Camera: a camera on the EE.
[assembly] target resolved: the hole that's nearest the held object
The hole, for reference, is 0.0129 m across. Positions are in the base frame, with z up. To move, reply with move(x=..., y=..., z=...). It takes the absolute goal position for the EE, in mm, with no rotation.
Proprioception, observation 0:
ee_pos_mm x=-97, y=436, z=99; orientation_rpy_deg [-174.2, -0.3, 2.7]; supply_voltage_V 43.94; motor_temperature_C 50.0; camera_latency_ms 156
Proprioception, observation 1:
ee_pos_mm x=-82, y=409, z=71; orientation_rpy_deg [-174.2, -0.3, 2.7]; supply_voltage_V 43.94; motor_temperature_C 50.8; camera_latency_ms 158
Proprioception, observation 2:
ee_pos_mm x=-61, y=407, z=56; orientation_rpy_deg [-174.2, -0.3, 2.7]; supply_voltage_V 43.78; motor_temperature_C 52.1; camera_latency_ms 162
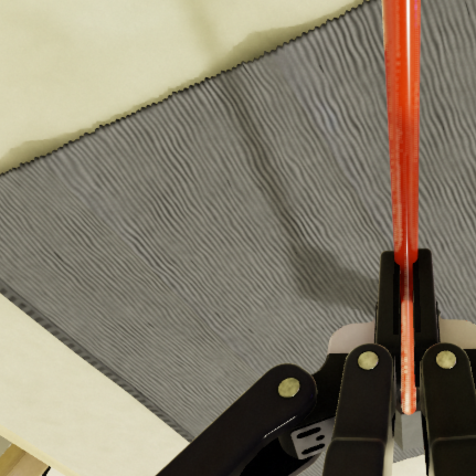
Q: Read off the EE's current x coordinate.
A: -61 mm
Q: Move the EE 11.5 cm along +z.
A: move(x=-61, y=407, z=171)
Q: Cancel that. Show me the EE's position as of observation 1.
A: x=-82, y=409, z=71
